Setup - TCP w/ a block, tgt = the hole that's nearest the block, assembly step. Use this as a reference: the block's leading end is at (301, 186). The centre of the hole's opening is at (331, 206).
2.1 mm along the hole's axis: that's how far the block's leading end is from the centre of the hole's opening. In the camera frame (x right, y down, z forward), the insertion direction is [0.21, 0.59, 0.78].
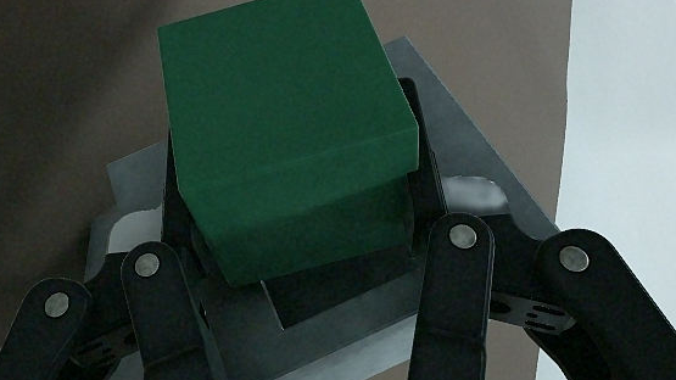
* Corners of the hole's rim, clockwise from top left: (215, 172), (372, 103), (467, 245), (281, 331)
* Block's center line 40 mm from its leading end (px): (278, 94)
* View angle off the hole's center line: 29°
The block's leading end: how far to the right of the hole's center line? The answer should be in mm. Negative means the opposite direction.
-6.4
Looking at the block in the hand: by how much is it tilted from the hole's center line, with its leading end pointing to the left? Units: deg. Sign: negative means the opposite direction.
1
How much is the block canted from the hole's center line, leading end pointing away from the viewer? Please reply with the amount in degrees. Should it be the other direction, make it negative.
-1
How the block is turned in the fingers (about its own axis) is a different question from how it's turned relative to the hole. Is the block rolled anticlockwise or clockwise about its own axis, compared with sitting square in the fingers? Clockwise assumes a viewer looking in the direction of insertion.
Anticlockwise
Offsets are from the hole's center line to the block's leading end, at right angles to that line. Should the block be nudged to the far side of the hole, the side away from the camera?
No
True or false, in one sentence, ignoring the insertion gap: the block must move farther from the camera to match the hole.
False, it must not move farther from the camera.
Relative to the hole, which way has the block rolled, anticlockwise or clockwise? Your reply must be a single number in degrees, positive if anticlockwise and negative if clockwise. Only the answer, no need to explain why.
-10
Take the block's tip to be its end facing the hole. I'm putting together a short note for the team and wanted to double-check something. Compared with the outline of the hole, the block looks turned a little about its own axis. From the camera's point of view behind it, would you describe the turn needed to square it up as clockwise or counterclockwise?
Counterclockwise
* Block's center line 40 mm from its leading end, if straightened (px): (276, 97)
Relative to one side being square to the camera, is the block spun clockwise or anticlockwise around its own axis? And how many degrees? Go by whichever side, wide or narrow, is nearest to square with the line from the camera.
Anticlockwise, 1°
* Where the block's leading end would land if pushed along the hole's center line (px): (302, 190)
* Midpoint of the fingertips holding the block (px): (291, 104)
